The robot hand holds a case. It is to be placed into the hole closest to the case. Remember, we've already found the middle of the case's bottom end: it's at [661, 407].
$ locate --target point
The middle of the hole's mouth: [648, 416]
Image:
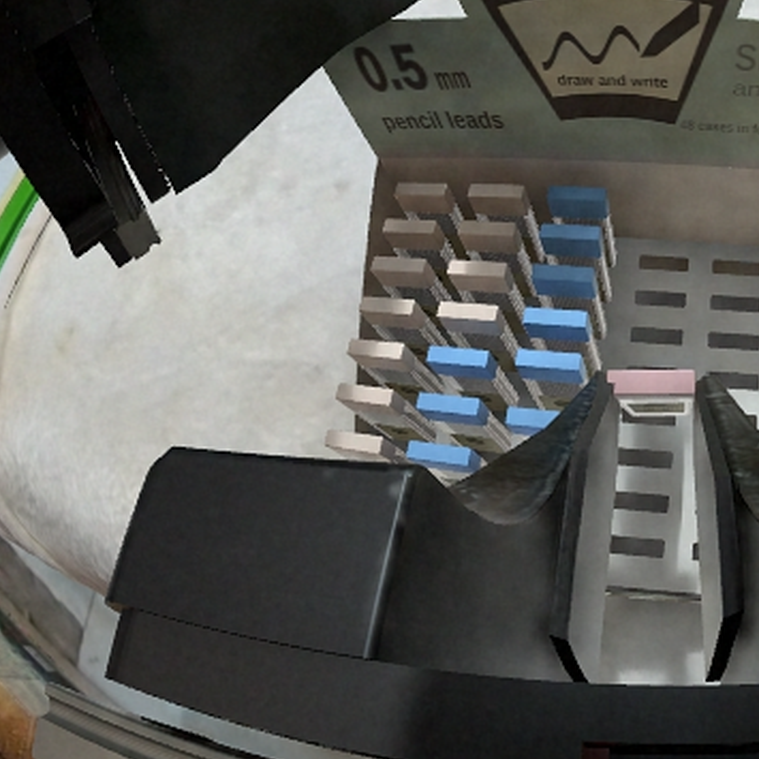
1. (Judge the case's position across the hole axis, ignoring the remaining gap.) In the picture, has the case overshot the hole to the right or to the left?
It has overshot to the right.
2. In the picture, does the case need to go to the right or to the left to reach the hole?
It needs to go to the left.
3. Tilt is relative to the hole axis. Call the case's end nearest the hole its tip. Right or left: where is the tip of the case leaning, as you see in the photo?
right
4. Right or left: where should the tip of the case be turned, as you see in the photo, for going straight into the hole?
left
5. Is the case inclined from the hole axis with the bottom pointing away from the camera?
Yes
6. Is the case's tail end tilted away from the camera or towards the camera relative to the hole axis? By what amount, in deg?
Towards, 13.3 degrees
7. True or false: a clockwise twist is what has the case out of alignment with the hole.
False
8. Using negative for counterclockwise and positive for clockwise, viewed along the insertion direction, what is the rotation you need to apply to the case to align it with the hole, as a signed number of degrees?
+5.0°
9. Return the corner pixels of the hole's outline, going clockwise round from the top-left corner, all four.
[622, 405], [677, 409], [675, 427], [620, 422]
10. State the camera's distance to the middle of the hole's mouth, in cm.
22.1 cm
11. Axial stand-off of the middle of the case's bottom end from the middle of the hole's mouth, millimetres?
8.1 mm
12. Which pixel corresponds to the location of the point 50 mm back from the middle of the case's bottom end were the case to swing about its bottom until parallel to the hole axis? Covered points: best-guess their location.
[656, 345]
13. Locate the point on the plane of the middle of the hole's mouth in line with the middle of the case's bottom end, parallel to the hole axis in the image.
[661, 415]
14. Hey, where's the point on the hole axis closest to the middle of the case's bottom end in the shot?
[647, 408]
